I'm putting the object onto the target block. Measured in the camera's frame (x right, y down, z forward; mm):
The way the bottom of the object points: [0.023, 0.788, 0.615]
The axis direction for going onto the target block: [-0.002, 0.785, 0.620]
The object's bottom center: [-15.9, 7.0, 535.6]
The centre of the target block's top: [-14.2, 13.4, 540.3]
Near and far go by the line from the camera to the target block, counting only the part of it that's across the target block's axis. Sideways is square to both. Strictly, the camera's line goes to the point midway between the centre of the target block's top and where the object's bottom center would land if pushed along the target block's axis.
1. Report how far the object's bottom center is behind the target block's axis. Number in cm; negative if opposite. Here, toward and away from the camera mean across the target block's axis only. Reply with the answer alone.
0.04
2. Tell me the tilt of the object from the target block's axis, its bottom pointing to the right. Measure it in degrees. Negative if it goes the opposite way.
1
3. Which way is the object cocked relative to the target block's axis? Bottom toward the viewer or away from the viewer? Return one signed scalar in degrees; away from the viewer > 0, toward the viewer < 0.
0
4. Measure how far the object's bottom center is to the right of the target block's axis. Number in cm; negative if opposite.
-0.17
